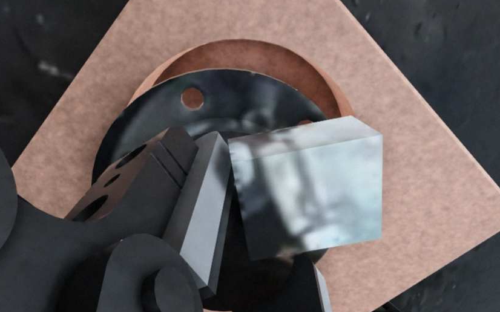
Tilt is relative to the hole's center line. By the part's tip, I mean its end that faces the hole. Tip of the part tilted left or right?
Left
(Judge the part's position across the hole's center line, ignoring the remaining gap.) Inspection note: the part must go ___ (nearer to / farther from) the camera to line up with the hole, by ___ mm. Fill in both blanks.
Nearer to, 4.4 mm
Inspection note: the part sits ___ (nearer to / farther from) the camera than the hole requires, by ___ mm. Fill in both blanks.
Farther from, 4.4 mm
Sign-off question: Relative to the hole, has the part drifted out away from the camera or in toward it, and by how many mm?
Out away from the camera, 4.4 mm
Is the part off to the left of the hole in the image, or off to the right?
It's off to the left.
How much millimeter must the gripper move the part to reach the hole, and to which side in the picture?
3.2 mm to the right
